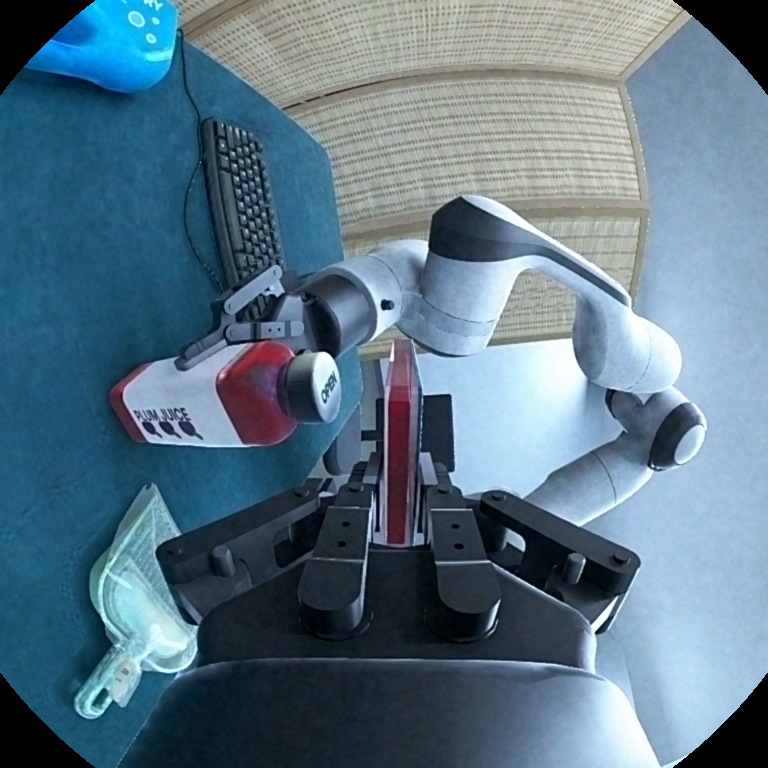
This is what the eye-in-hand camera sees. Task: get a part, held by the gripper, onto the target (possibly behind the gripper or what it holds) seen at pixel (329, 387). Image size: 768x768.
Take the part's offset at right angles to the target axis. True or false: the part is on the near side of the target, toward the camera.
False
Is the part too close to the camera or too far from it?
Too far
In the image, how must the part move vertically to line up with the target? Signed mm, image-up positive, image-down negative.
+26 mm
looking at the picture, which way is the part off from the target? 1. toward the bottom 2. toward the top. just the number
1
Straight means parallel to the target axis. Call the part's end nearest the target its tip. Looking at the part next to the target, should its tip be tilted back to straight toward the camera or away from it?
Its tip should be tilted back away from the camera.
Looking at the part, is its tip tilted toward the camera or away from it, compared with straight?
toward
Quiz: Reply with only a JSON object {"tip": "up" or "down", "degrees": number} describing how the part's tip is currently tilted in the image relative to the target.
{"tip": "up", "degrees": 4}
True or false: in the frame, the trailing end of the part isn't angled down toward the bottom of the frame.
False
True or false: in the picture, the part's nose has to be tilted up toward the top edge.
False
